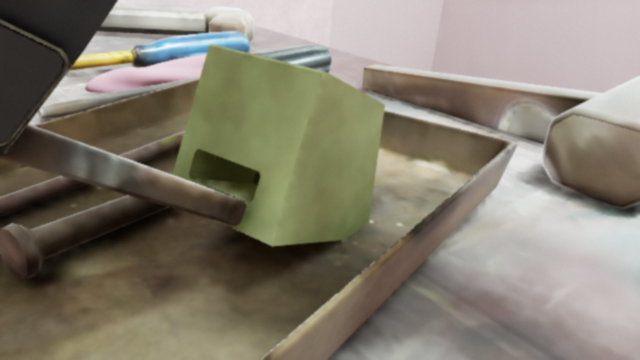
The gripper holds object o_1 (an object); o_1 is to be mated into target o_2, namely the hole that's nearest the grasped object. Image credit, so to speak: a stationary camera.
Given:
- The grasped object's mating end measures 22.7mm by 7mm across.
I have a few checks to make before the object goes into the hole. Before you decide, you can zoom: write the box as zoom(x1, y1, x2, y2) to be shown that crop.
zoom(0, 20, 340, 360)
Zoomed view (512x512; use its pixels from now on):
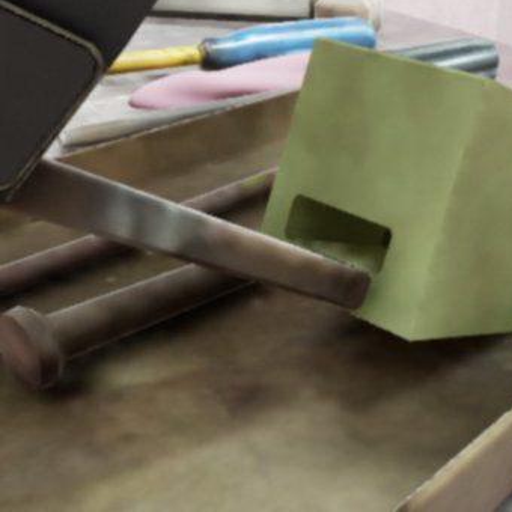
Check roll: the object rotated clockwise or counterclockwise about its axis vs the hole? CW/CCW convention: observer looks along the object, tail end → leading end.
Counterclockwise
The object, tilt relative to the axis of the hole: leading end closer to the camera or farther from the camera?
Closer
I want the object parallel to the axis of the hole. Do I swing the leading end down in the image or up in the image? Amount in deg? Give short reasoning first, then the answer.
Leading end at [327, 278]
50 mm back along its center line: [62, 192]
If it were straight, that would be at [78, 269]
The difference has a component of 76.0 px up in the image
At about 7.59 px/mm, that's 76.0 / 7.59 = 10.0 mm
Its tail end leans asin(10.0 / 50) = 12° that way, so its leading end points down in the image
=> Up, 12 degrees
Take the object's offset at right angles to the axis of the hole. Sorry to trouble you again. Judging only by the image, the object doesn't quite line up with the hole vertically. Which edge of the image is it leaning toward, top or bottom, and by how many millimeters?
Bottom, 8.5 mm
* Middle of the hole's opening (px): [335, 233]
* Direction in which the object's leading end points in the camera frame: [0.56, 0.27, 0.78]
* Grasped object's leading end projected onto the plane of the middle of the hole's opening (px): [332, 278]
